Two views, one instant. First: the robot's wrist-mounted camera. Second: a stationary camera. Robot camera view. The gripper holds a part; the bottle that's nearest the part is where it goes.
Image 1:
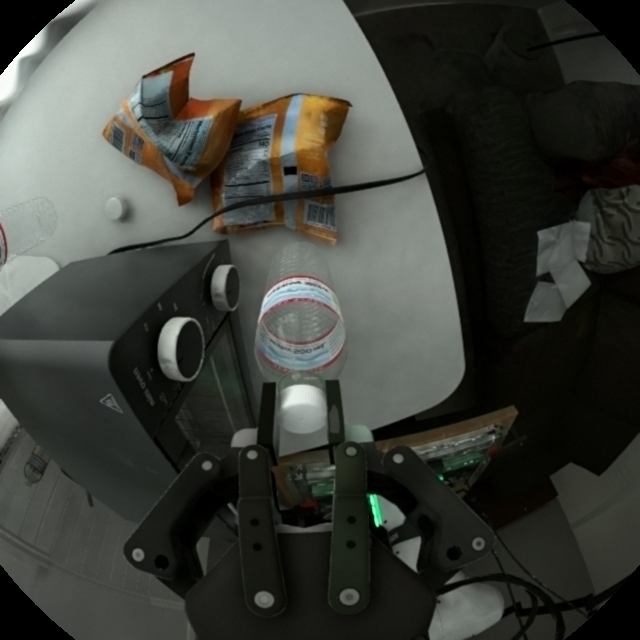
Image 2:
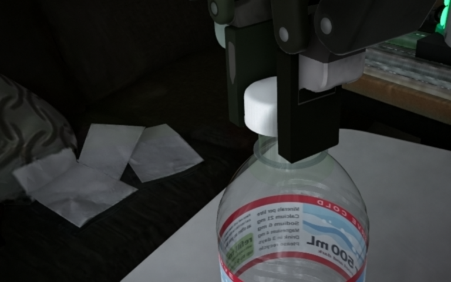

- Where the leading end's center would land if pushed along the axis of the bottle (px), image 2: (282, 148)
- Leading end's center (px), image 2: (282, 118)
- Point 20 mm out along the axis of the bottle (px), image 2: (289, 98)
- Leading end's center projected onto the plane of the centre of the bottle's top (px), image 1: (301, 385)
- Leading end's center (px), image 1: (302, 402)
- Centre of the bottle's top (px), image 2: (290, 146)
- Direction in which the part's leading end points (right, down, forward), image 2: [0.07, 0.86, 0.50]
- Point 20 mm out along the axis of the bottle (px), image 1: (302, 417)

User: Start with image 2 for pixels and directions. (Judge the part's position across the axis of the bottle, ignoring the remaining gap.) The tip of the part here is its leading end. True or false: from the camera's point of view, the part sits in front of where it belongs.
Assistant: True

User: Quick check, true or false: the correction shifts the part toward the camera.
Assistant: False
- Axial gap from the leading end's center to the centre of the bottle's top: 0.013 m
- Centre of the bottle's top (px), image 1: (301, 389)
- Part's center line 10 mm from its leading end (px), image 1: (302, 417)
